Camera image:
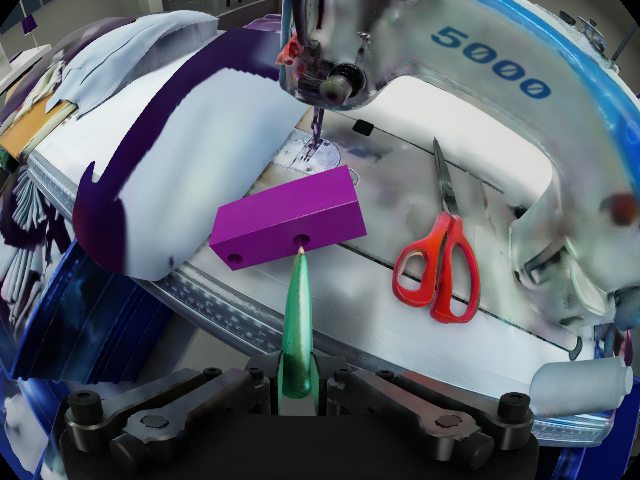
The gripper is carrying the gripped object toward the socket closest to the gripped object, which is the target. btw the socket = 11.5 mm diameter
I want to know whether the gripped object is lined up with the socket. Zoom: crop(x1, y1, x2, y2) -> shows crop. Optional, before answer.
crop(250, 210, 350, 310)
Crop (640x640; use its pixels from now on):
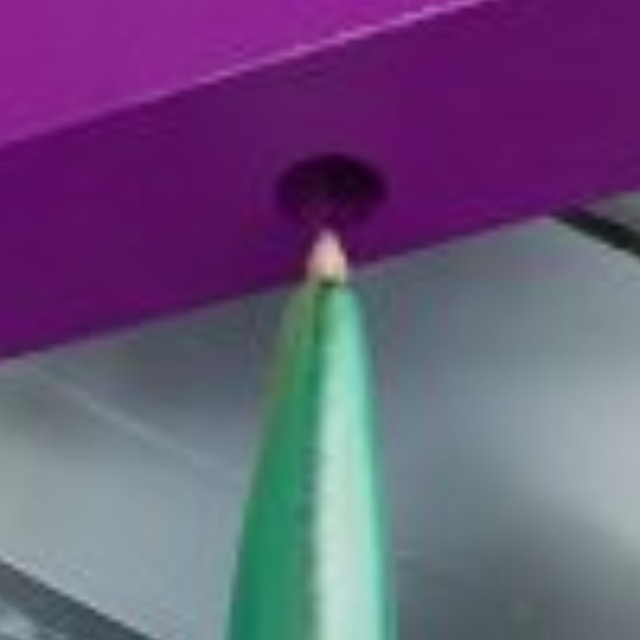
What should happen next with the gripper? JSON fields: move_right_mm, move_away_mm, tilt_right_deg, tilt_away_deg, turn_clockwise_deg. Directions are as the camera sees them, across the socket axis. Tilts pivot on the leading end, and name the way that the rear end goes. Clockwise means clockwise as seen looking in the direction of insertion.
{"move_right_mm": 0.5, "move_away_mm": -3.7, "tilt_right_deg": 5, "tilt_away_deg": -7, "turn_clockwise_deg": 0}
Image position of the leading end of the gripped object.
(328, 233)
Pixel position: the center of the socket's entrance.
(330, 194)
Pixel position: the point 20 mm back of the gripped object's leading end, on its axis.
(320, 405)
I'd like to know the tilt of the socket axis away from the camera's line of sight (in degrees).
48
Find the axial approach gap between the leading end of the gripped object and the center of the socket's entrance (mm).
2.1
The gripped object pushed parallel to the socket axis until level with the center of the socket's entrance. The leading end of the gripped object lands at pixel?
(327, 217)
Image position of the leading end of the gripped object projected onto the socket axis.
(331, 209)
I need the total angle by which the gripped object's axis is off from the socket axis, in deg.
9
